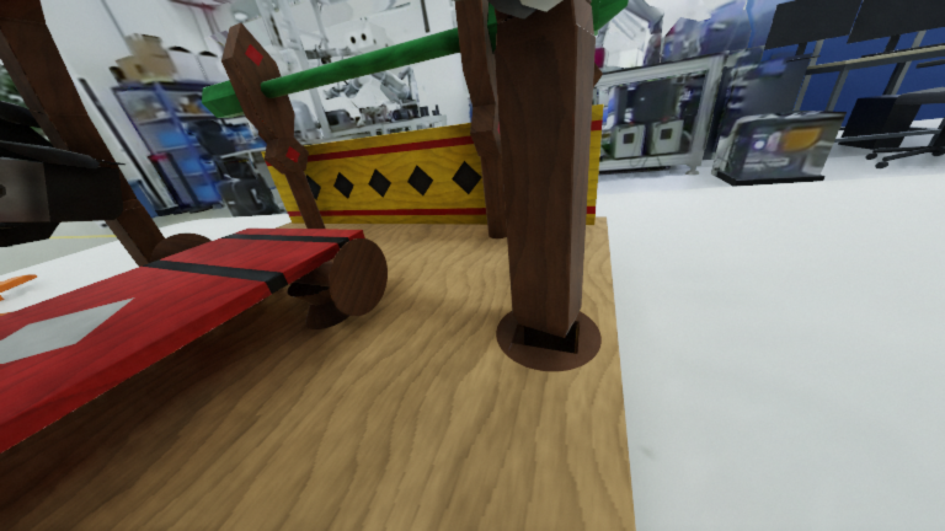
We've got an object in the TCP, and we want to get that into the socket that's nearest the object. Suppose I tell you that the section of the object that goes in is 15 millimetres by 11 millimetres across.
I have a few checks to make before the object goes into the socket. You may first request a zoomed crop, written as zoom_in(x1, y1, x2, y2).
zoom_in(330, 100, 630, 400)
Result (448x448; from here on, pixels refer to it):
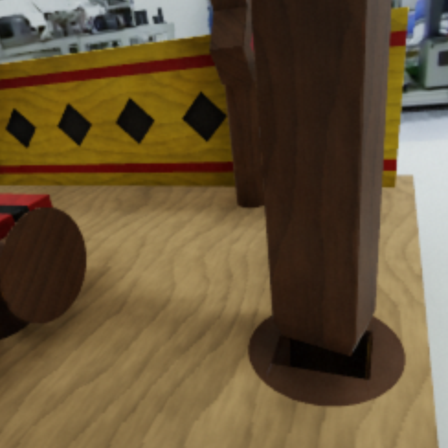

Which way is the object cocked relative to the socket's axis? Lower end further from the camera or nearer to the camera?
nearer

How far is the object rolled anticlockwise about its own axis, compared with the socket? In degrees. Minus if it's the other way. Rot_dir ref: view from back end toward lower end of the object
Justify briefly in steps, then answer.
Across its lower end, its midline runs from (290, 323) to (361, 343)
Matched to the socket, that would run from (287, 328) to (362, 337)
So it's rolled about 14° clockwise
=> -14

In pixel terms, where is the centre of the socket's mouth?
(323, 346)

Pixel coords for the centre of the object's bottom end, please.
(323, 332)

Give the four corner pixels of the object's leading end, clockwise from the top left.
(300, 310), (369, 328), (351, 359), (278, 337)

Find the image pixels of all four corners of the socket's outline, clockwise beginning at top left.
(288, 321), (370, 332), (366, 377), (273, 361)

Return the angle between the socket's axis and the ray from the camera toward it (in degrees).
49 degrees

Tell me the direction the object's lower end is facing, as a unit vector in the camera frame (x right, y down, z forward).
[0.12, 0.90, 0.42]

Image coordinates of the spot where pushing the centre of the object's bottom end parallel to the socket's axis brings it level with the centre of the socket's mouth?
(323, 347)

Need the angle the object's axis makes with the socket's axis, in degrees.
2 degrees
